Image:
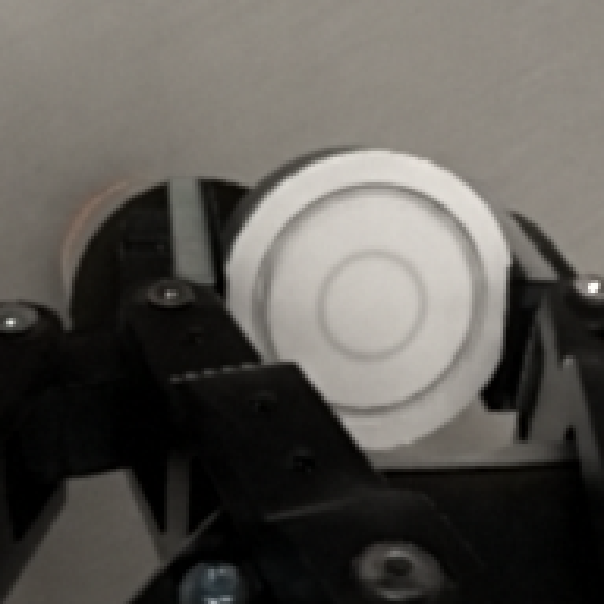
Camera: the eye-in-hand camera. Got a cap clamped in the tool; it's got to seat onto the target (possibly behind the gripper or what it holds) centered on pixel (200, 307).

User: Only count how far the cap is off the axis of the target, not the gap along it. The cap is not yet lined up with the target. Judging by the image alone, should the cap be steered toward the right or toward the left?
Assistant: Toward the left

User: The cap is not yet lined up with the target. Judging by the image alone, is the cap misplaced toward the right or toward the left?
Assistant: Toward the right

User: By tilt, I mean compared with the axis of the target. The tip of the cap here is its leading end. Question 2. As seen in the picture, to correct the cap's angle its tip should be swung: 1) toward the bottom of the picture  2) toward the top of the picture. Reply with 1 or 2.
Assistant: 1

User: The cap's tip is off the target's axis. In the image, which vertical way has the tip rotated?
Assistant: Up

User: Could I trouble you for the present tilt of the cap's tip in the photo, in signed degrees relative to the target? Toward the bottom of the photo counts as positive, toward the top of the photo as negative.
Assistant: -5°

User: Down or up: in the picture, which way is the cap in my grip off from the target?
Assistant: up

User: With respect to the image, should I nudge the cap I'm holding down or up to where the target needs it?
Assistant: down
